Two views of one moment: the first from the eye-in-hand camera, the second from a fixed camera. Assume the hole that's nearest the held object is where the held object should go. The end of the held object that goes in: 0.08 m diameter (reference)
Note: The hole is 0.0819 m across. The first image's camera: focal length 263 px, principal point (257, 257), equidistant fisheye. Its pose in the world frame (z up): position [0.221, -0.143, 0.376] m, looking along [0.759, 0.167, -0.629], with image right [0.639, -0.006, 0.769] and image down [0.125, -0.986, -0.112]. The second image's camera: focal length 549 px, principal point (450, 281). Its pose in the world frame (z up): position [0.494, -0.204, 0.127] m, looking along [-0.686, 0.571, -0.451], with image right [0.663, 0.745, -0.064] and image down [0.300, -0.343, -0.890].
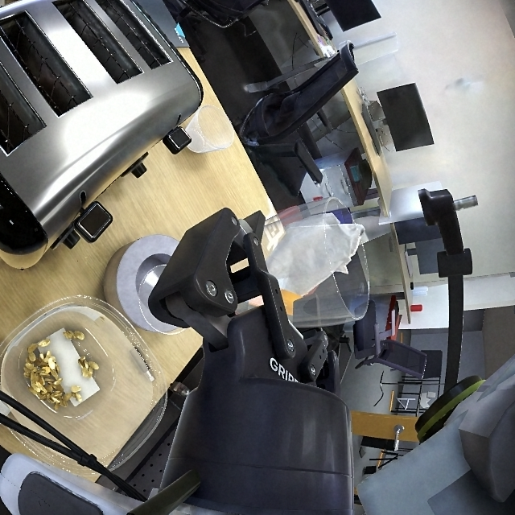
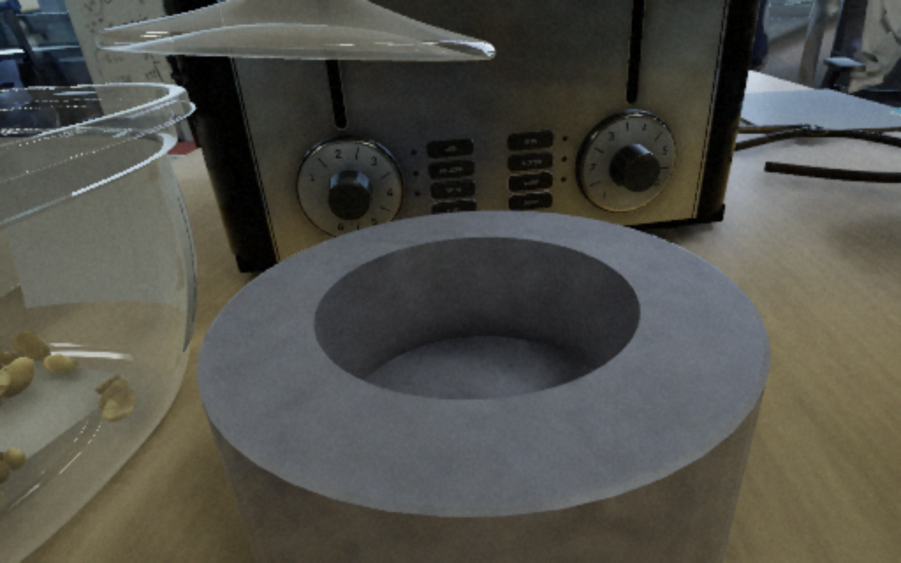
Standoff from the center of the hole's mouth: 60.4 mm
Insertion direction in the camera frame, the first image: [-0.77, 0.11, 0.63]
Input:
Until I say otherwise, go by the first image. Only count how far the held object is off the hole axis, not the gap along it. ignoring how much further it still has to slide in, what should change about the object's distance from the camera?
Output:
make it farther
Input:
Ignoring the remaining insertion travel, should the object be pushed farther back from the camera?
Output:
Yes.
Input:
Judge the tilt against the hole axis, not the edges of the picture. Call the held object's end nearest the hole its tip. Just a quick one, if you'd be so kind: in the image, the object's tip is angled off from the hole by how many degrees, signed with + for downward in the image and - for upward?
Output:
+6.5°
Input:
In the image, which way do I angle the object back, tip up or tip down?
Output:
Tip up
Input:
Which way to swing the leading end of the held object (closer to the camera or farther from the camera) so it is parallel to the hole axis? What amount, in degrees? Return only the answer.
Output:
Farther, 1.2°
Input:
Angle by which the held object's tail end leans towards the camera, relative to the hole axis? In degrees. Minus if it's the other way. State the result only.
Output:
-1.2
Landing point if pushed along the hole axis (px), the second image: (351, 297)
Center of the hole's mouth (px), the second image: (473, 297)
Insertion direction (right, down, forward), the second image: [0.06, 0.89, 0.45]
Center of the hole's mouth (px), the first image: (162, 283)
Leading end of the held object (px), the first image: (169, 299)
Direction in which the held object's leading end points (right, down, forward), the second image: [-0.03, 0.92, 0.39]
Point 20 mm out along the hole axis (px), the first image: (170, 282)
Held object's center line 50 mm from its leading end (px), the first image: (196, 294)
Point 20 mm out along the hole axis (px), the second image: (470, 225)
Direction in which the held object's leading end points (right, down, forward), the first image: [-0.77, 0.22, 0.60]
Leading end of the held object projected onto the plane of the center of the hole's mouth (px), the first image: (146, 298)
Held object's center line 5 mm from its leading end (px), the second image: (309, 29)
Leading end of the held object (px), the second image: (310, 54)
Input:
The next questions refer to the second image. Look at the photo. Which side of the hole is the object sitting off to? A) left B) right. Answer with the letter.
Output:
A
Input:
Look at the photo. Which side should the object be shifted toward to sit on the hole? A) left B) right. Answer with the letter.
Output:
B
